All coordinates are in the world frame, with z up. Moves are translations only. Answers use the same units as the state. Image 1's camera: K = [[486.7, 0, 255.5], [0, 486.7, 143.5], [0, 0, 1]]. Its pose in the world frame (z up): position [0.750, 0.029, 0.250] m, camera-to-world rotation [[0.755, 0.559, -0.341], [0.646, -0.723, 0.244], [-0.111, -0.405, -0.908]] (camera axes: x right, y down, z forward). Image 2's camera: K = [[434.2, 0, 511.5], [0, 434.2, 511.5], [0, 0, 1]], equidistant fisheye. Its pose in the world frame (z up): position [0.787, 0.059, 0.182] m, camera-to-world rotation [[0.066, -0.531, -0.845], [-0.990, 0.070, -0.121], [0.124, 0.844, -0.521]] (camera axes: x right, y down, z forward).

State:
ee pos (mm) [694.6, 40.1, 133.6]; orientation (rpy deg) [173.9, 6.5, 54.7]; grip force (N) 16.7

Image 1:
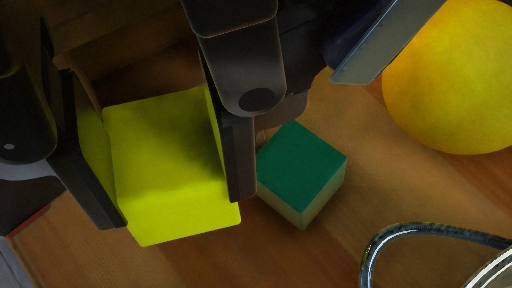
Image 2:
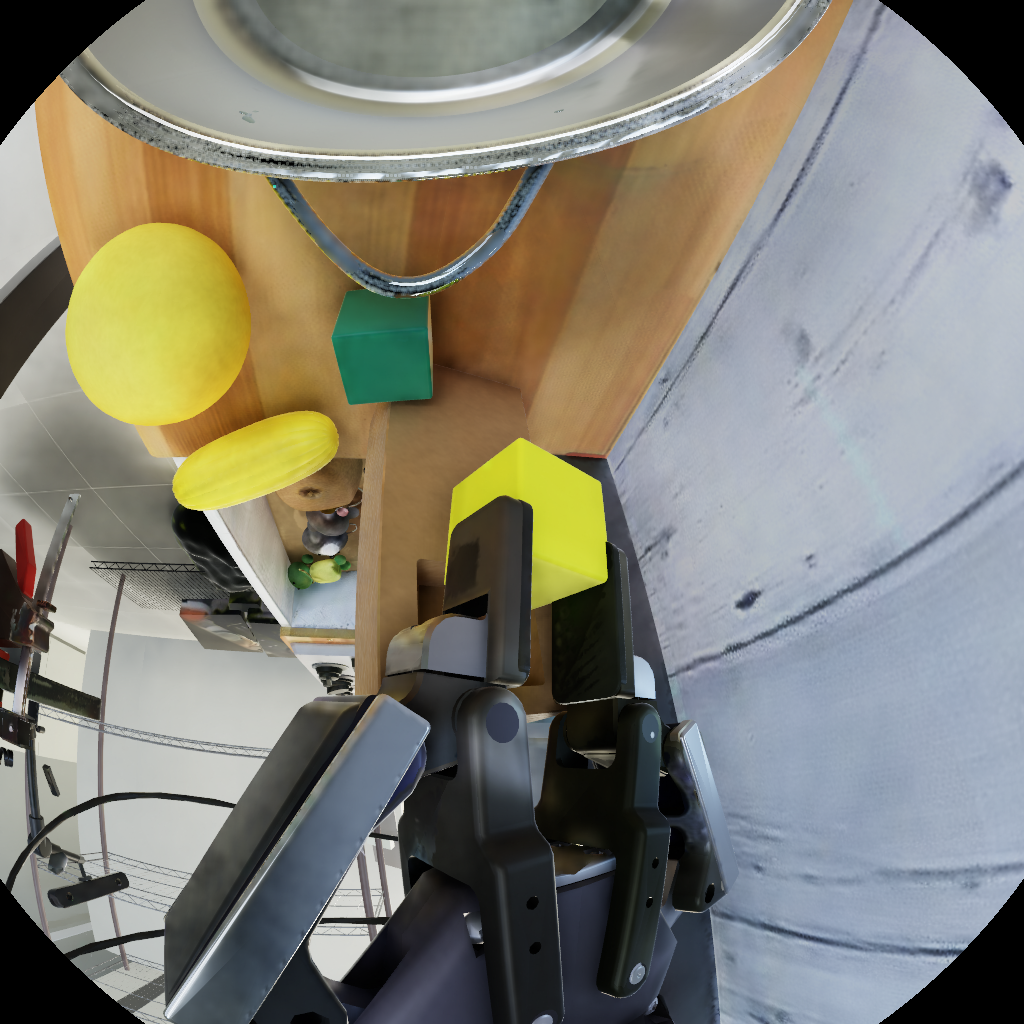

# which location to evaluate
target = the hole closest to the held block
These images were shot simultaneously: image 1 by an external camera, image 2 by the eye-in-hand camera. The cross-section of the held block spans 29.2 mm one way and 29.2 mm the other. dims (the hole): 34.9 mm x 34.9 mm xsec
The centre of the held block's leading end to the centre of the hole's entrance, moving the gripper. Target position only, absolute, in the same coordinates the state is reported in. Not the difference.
[689.5, 44.9, 152.8]
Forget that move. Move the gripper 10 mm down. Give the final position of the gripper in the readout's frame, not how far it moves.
[694.6, 40.1, 123.6]
